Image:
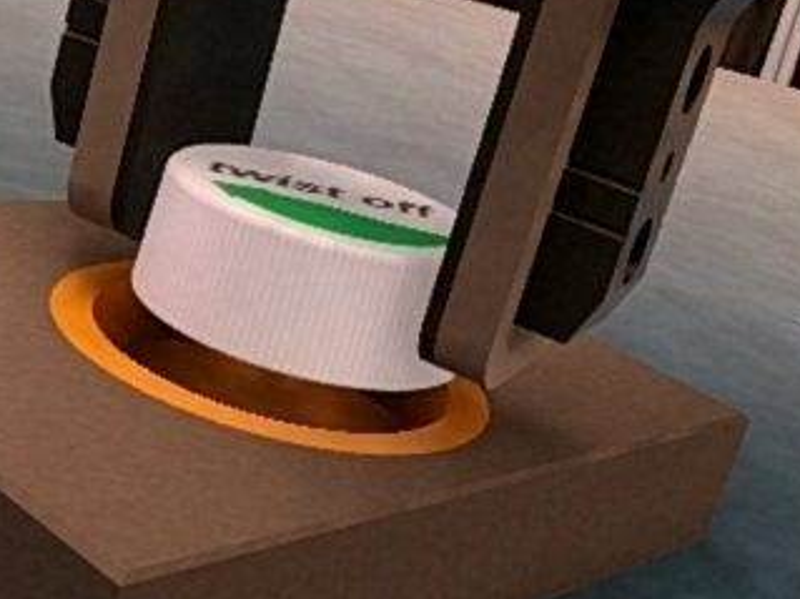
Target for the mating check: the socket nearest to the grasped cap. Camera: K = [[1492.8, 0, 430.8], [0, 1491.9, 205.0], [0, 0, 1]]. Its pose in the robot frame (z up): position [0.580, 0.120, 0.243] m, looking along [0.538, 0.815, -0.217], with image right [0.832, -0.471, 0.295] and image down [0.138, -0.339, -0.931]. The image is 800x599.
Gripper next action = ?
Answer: Move the grasped cap 1 mm left and 2 mm towards the camera. Then slide it straight in.

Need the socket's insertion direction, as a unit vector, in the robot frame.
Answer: [0.00, 0.00, -1.00]

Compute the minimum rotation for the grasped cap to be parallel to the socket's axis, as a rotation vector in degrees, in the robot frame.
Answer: [0, 1, 0]
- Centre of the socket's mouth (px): (275, 347)
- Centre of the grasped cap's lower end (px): (299, 316)
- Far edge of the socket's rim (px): (291, 295)
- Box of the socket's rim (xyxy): [92, 275, 450, 433]
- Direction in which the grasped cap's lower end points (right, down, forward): [-0.28, 0.93, 0.22]
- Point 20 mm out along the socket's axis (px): (333, 153)

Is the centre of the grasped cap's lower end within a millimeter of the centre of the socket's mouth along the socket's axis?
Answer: No
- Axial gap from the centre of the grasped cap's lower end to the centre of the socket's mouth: 3 mm
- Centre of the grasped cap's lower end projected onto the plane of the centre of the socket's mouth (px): (290, 346)
